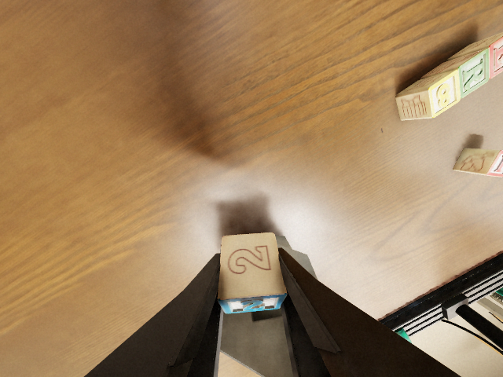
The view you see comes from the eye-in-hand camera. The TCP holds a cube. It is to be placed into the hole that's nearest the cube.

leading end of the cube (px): (250, 281)
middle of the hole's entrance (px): (269, 292)
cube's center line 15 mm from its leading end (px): (250, 272)
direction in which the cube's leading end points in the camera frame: [0.00, 0.74, 0.68]
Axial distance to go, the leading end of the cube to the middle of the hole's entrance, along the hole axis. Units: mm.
Can't tell exactly from this far: probably 27 to 42 mm. A closer look would settle it.
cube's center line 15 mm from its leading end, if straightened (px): (250, 271)
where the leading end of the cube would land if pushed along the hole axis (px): (250, 296)
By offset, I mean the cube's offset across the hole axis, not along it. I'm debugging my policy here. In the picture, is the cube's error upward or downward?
Downward
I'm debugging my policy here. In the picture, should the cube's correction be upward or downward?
Upward
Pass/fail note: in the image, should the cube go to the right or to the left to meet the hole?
To the right
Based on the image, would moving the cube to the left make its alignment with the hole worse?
Yes
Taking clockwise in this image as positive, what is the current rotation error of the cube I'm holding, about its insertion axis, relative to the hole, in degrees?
+4°
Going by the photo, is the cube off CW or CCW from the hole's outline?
It's off 4° CW.
